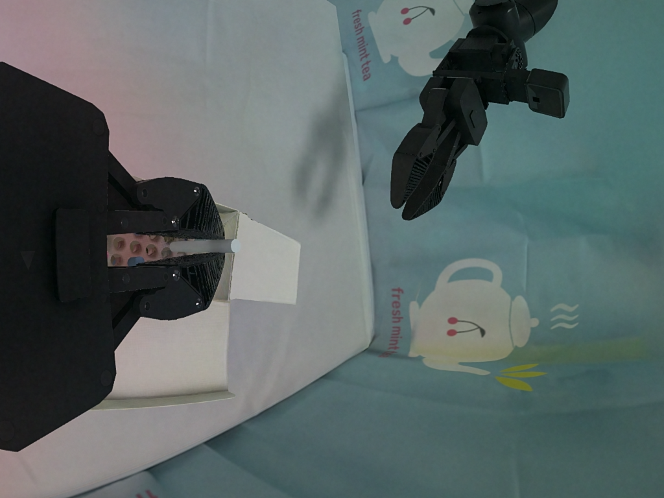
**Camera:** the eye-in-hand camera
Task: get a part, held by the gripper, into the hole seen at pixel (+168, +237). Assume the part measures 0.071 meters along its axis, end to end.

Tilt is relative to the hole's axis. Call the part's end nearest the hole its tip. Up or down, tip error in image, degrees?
Up 4.7°
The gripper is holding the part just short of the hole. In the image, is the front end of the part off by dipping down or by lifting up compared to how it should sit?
up
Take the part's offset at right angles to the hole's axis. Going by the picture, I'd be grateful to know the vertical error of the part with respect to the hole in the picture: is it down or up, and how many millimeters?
Down, 7.9 mm
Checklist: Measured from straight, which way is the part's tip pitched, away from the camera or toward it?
The tip is pitched 8.5° toward the camera.
